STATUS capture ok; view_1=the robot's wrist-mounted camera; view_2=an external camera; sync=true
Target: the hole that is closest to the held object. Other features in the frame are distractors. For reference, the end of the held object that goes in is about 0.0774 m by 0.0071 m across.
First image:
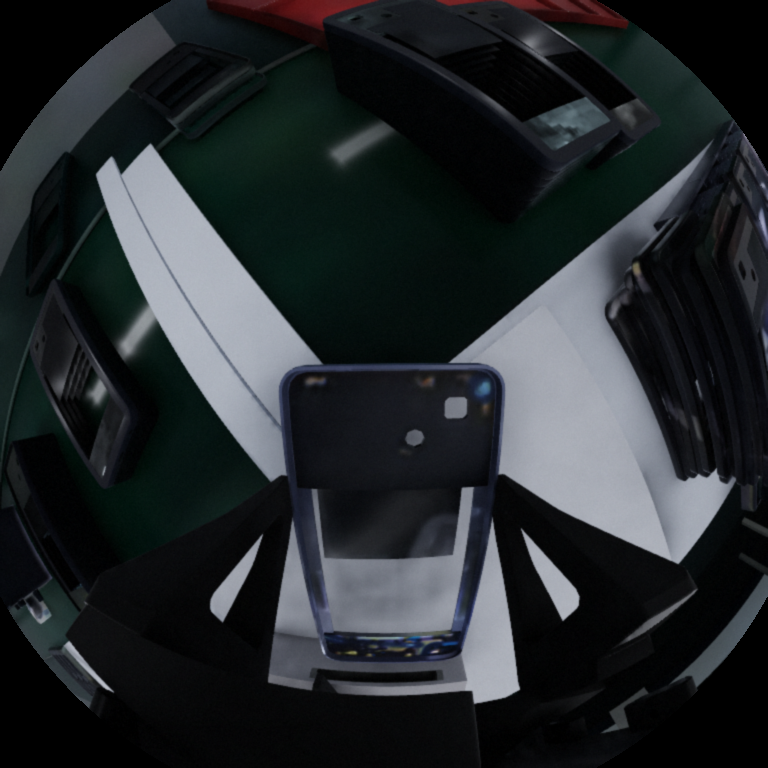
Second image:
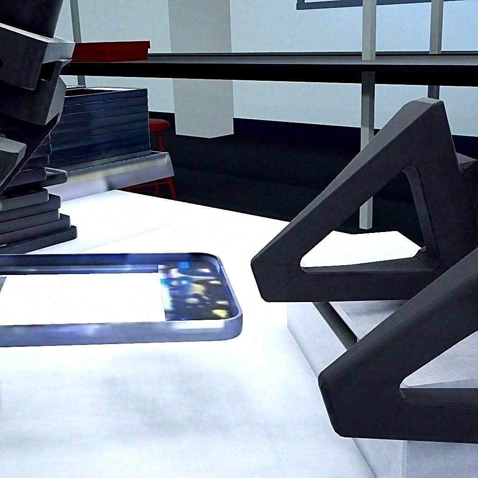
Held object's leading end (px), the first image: (392, 658)
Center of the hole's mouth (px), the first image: (375, 677)
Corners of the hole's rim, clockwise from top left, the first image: (317, 668), (436, 670), (437, 680), (315, 677)
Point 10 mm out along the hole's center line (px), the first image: (375, 670)
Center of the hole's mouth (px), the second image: (322, 304)
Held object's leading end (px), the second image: (230, 290)
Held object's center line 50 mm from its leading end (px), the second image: (94, 293)
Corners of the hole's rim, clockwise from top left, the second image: (295, 261), (357, 337), (357, 362), (296, 280)
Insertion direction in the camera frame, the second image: [0.99, -0.08, 0.15]
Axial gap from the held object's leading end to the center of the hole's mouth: 32.3 mm
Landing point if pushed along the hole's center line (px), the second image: (314, 282)
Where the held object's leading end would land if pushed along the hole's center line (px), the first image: (393, 683)

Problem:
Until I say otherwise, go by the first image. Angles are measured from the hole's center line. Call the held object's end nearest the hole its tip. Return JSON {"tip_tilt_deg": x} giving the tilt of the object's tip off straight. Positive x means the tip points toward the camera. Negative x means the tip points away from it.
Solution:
{"tip_tilt_deg": -4}

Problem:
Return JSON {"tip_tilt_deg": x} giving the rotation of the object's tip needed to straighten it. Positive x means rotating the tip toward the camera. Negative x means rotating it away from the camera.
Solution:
{"tip_tilt_deg": 4}

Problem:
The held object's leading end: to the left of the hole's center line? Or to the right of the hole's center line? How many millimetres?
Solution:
Right, 10.7 mm

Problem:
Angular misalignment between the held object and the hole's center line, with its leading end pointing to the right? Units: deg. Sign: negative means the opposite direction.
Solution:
-1

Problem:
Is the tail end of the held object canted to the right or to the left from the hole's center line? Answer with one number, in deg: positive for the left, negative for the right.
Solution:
-1

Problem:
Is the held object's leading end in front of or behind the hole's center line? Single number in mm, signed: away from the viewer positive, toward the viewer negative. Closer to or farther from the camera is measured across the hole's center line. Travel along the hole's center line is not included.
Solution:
-5.7

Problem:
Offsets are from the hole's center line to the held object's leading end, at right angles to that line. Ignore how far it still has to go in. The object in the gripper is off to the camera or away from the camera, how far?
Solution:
To the camera, 5.7 mm.

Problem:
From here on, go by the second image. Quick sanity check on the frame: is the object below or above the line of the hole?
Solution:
Above
